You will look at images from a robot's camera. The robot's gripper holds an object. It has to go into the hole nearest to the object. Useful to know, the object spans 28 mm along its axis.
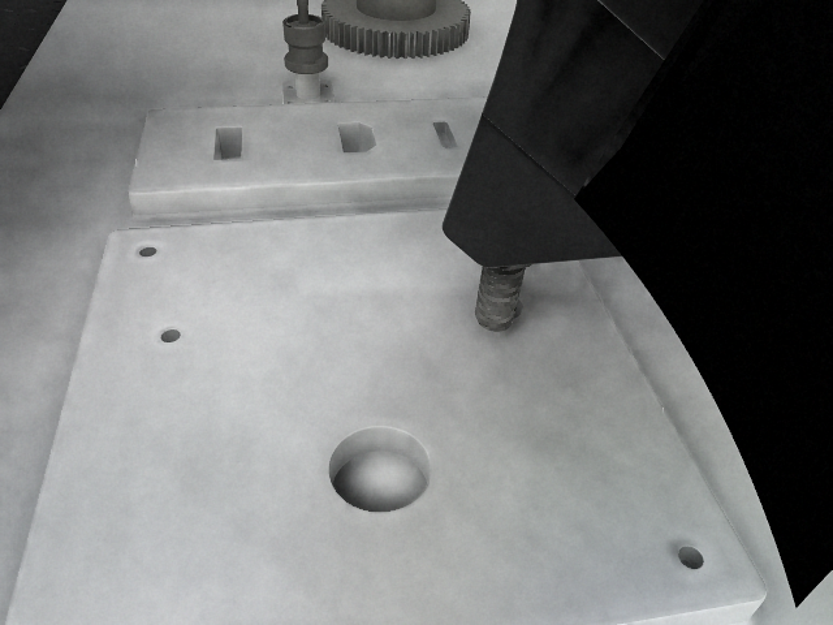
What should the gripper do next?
Tilt the object's top 7° farther from the camera, pivoting on its leading end. Shift the object 1.4 mm right and 6.7 mm farther from the camera. Then slide it straight in.

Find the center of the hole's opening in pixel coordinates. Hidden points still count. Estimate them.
(502, 305)

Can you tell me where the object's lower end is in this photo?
(493, 316)

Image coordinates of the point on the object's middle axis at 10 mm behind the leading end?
(500, 283)

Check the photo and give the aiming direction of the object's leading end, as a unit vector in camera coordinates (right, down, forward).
[-0.04, 0.66, 0.75]

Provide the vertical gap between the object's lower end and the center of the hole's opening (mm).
2.2 mm

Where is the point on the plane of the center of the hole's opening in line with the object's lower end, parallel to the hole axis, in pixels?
(492, 324)

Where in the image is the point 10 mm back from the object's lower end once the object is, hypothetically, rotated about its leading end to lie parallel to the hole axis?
(499, 279)
